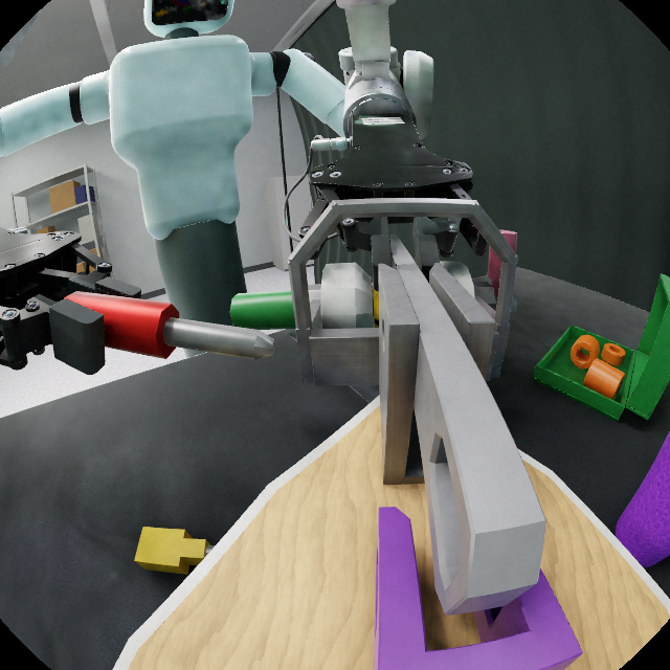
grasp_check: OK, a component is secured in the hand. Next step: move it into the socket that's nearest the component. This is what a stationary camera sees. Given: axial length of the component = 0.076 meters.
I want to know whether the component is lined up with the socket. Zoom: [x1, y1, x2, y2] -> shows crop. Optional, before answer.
[110, 220, 400, 510]
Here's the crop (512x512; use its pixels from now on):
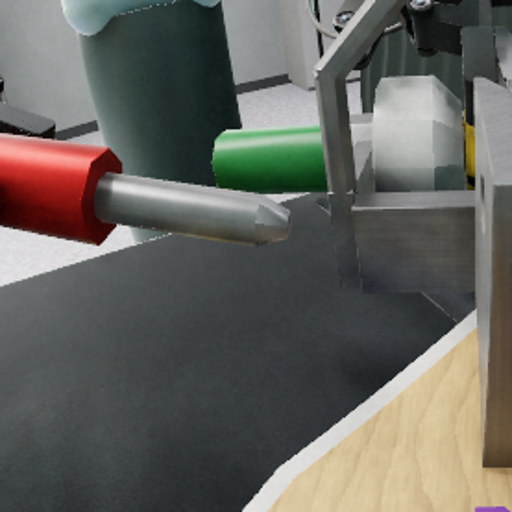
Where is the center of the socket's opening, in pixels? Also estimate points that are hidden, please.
(483, 209)
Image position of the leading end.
(290, 225)
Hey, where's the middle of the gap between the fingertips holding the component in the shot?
(8, 189)
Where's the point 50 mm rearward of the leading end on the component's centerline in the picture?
(29, 184)
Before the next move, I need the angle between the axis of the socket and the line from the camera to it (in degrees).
87.7°
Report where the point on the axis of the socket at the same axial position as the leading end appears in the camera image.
(287, 213)
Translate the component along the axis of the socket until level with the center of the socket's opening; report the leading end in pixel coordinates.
(483, 221)
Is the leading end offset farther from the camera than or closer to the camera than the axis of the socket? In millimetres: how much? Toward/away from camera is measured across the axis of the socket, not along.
Hard to tell from this view: somewhere between 7.0 mm closer and 21.0 mm farther. A closer look or another angle would help.
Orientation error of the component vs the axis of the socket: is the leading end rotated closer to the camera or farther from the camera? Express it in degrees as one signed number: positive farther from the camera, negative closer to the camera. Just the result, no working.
12.2
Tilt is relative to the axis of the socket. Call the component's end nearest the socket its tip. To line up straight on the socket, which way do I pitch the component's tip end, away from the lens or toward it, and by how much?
Toward the lens, 12.2°
